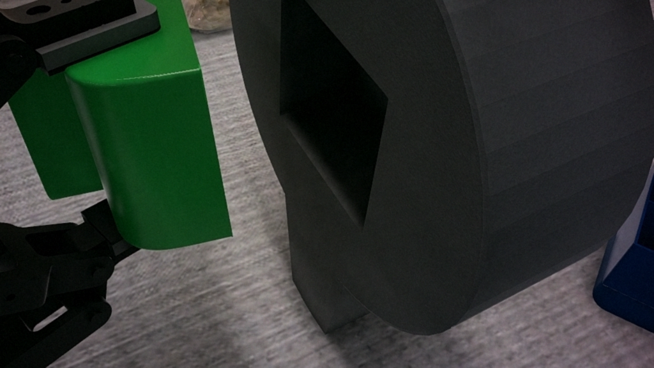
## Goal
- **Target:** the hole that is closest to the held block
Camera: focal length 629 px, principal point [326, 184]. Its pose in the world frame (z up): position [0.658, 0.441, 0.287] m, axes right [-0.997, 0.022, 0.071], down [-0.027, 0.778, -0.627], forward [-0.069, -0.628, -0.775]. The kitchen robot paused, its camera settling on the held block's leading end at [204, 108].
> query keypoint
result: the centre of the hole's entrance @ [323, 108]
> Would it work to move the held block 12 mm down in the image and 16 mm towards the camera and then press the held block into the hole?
Not yet. Tilt the held block's tail end 7.2 deg down in the image and 10.6 deg towards the camera, pivoting on its leading end. Turn it 13.3 deg clockwise, as seen from its tail end. Then make that move, and slide it straight in.
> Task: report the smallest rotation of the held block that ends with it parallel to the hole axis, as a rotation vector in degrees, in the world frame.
[1, -3, 12]
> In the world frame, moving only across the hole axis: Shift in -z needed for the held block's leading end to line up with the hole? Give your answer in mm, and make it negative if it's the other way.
-3
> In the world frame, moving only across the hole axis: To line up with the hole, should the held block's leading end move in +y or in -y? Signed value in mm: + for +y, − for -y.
18
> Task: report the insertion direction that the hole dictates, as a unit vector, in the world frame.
[-0.88, -0.47, 0.00]
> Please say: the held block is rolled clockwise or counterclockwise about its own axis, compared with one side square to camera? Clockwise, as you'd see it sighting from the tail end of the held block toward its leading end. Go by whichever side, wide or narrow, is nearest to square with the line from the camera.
clockwise
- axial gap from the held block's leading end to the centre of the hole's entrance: 35 mm
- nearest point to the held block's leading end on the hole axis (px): [228, 141]
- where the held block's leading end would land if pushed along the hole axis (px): [295, 79]
